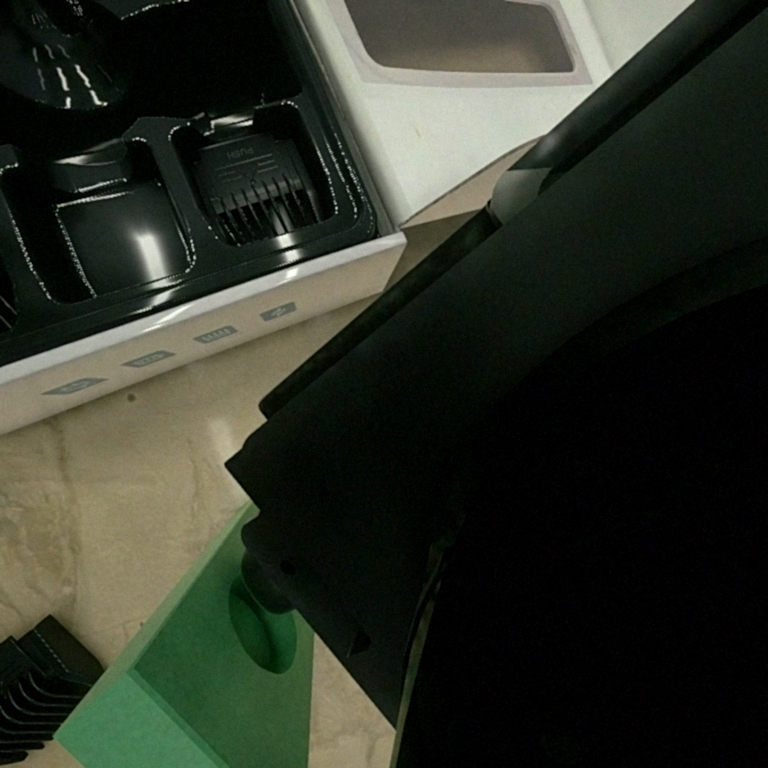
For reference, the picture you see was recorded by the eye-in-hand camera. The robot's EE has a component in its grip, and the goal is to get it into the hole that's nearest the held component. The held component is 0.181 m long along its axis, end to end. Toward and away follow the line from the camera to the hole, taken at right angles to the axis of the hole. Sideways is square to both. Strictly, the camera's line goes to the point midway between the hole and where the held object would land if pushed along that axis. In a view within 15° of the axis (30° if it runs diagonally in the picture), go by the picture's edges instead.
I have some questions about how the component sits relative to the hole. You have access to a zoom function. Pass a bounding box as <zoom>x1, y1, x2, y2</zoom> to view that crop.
<zoom>90, 488, 370, 768</zoom>
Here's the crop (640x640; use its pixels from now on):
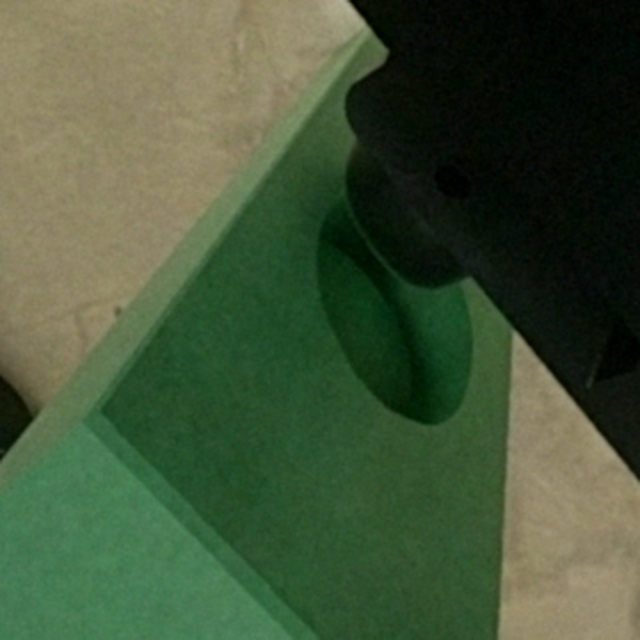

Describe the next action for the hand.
Tilt the component's back end 6° toward the viewer, pivoting on its leading end. Shift the component 8.8 mm toward the bottom of the picture. Then guide it straight in.
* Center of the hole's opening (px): (400,291)
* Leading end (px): (380,225)
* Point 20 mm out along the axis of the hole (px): (511,189)
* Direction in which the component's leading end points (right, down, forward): [-0.76, 0.59, -0.28]
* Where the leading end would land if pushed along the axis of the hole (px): (368,235)
